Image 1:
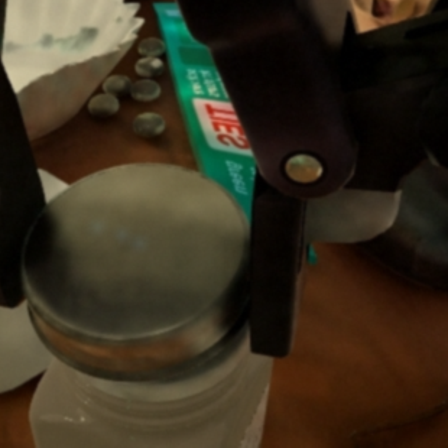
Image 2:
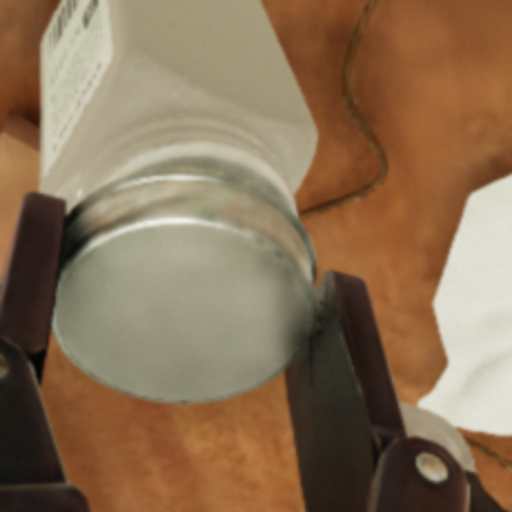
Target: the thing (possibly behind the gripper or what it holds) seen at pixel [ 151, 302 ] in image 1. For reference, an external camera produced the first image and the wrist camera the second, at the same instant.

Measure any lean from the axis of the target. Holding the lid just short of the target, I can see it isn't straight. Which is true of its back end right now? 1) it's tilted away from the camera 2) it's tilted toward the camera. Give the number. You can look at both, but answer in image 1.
2

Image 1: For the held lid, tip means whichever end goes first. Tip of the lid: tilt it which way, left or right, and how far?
6° to the left

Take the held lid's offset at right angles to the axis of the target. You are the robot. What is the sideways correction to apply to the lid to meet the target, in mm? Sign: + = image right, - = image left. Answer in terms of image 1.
+1.9 mm
